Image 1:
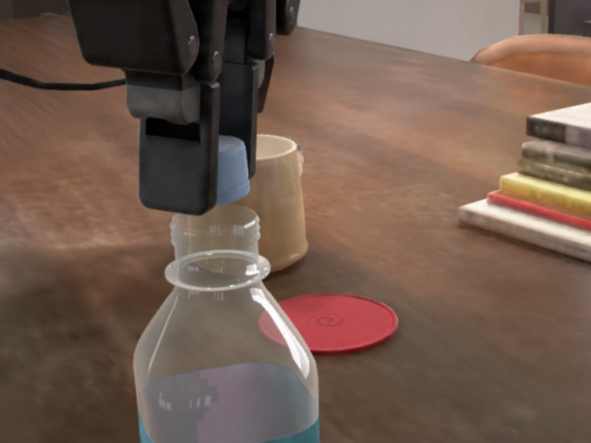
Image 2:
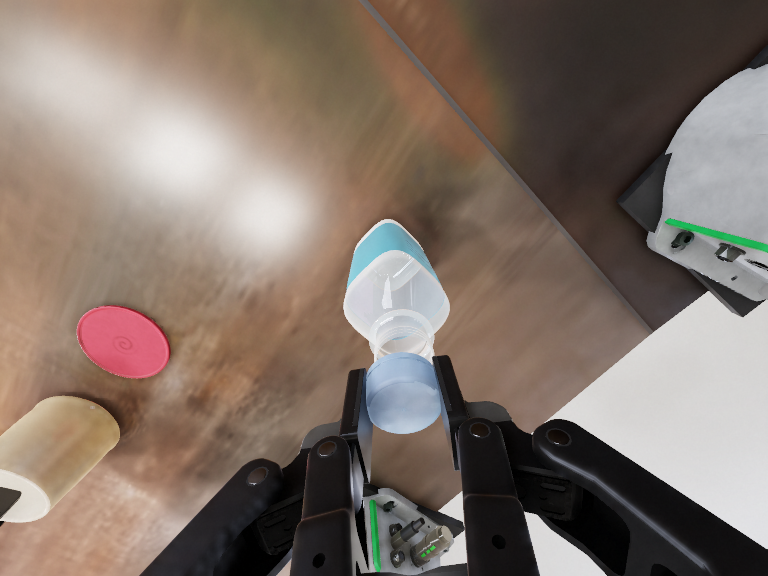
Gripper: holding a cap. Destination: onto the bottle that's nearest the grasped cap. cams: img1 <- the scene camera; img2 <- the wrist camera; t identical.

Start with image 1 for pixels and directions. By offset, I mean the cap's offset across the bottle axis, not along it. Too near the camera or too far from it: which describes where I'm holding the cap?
Too far from it.
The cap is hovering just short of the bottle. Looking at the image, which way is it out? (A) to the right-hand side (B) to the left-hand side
B
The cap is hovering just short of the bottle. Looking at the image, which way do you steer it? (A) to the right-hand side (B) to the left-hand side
A
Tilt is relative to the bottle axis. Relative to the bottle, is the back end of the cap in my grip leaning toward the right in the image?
No
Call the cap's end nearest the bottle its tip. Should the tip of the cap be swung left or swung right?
It should be swung left.
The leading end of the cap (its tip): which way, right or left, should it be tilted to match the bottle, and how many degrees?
Left, 2°
